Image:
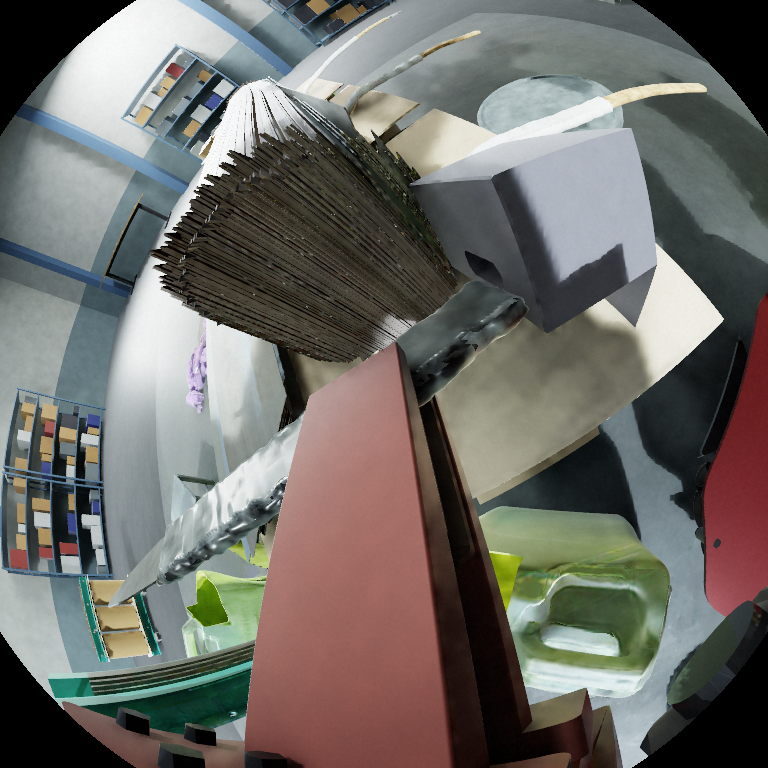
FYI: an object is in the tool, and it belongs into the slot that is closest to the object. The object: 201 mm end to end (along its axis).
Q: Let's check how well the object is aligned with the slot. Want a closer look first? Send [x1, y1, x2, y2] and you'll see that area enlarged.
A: [220, 120, 670, 570]
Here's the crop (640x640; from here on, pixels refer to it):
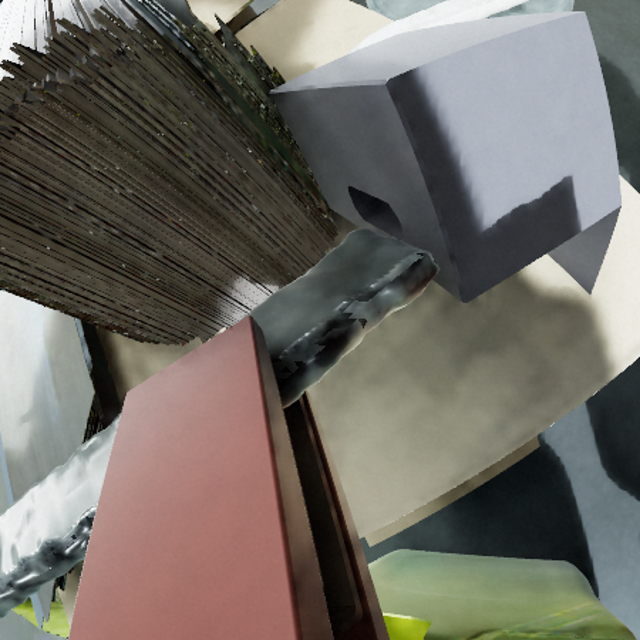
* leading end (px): (401, 247)
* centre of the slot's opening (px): (374, 212)
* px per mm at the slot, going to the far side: 1.4
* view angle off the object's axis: 67°
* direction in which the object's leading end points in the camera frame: [0.79, -0.62, -0.06]
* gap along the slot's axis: 3.2 mm
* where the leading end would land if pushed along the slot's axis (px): (416, 238)

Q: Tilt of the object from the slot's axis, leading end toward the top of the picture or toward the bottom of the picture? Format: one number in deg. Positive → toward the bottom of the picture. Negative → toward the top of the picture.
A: -8

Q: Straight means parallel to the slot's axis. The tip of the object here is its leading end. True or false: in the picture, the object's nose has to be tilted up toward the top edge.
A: False

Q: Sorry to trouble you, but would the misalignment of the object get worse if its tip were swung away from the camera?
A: Yes

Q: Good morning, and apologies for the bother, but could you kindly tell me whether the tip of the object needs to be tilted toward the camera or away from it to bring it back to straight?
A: Toward

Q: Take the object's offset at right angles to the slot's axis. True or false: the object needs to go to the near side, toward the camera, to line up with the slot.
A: False

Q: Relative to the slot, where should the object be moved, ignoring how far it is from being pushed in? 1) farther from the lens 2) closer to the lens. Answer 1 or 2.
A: 1
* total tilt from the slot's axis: 10°
